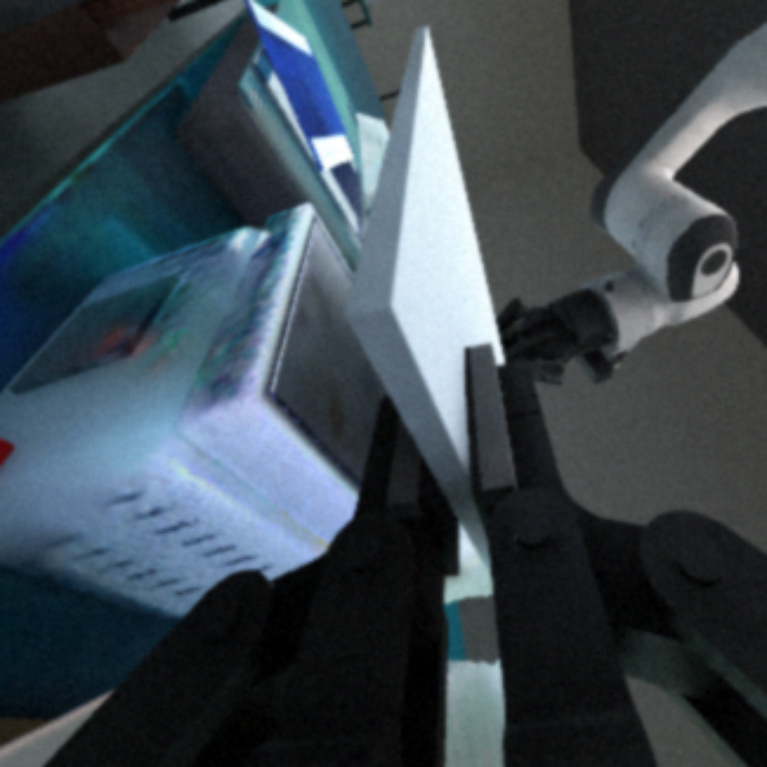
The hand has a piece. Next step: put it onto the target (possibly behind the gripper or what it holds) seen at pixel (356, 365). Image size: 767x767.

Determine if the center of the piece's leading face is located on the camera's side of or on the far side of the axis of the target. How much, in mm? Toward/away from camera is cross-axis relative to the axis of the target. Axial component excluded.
Unclear from this view: somewhere between 28 mm to the camera's side and 13 mm to the camera's side. A closer look or another angle would help.
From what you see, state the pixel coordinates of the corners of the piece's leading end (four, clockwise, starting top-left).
(415, 28), (498, 363), (541, 668), (342, 315)
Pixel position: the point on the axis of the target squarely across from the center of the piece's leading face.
(472, 326)
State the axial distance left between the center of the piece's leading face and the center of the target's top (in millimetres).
61
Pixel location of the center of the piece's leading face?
(480, 358)
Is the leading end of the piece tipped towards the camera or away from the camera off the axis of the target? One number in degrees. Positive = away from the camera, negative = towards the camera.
2
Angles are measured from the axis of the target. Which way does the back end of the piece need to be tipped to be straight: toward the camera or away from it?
The back end needs to be tipped away from the camera.
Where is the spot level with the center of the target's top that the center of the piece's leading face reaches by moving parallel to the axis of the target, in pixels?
(352, 399)
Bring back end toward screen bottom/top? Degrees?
Toward screen top, 8°
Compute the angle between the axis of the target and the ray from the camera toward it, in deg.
70
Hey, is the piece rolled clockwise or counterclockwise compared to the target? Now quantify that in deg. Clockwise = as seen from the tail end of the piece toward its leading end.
1° counterclockwise
